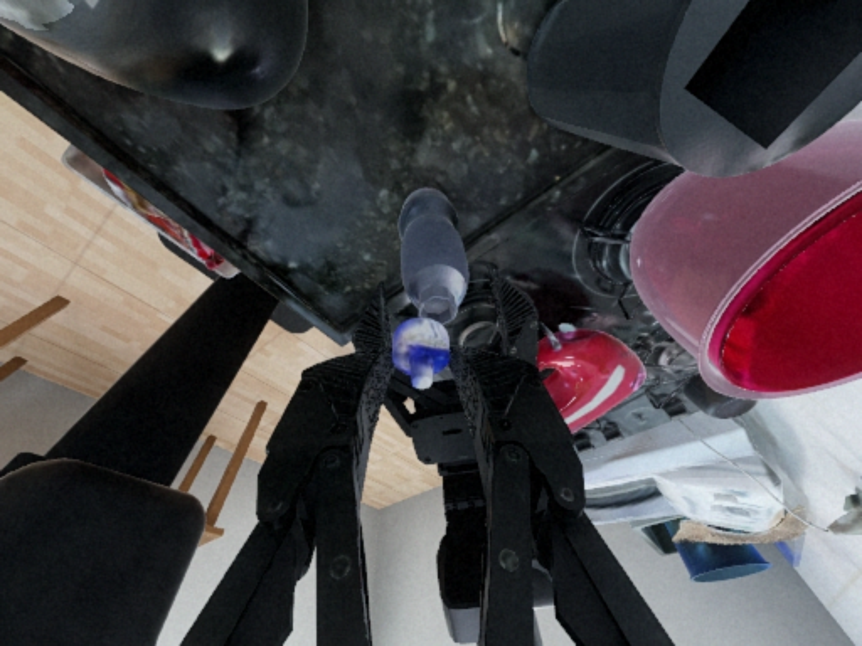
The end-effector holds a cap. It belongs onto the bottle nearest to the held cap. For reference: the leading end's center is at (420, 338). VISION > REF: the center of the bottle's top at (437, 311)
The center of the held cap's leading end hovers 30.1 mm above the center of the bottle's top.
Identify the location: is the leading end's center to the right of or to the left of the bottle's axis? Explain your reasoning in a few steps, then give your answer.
Leading end at (420, 338), bottle at (437, 311)
Gap along the axis ≈ 30.1 mm
Pushed straight on, it lands at (419, 306)
Its miss has a component of 17.6 px to the left
Scale that way ≈ 1.59 px/mm
Offset = 17.6 / 1.59 = 11.1 mm
Answer: Left
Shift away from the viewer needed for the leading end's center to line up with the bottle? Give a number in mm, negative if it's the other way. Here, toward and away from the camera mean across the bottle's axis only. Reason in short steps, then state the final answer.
Leading end at (420, 338), bottle at (437, 311)
Gap along the axis ≈ 30.1 mm
Pushed straight on, it lands at (419, 306)
Its miss has a component of 6.6 px toward the viewer
Scale that way ≈ 1.29 px/mm
Offset = 6.6 / 1.29 = 5.1 mm
Answer: 5.1
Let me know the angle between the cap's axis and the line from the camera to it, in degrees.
41 deg
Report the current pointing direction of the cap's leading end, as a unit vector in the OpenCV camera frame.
[-0.04, -0.61, 0.79]
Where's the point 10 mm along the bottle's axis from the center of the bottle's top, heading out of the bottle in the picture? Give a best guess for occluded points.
(438, 321)
